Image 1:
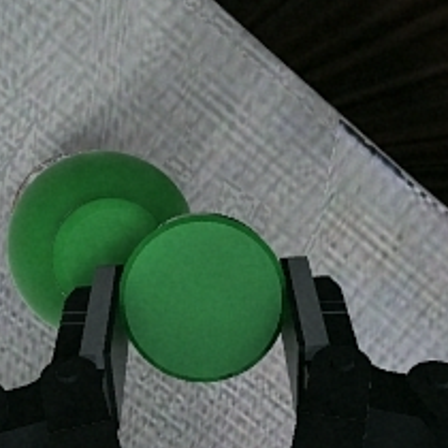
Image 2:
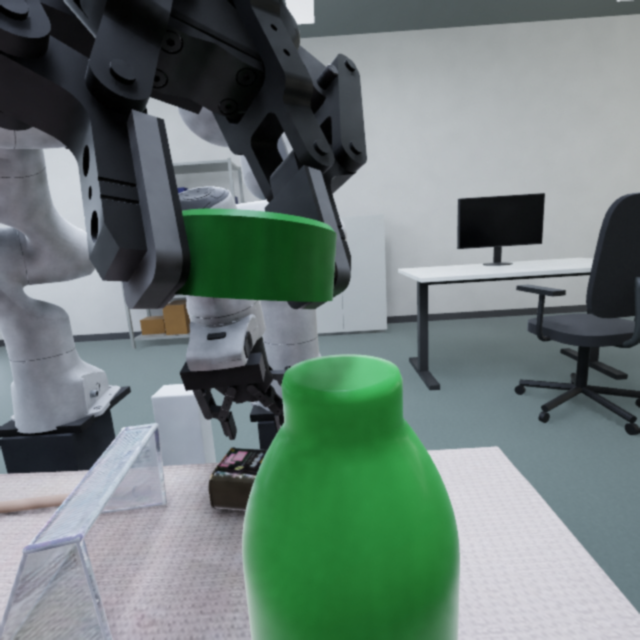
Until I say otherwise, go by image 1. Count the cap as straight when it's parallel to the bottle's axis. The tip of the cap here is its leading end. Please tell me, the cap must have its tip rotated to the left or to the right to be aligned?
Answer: To the left.
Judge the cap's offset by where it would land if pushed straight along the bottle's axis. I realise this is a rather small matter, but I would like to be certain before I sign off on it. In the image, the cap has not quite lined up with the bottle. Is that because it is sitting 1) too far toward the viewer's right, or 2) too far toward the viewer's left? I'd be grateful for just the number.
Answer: 1
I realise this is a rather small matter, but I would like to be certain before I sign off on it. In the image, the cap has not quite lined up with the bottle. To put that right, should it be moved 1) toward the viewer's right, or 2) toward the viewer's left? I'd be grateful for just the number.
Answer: 2
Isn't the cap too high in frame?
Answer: No
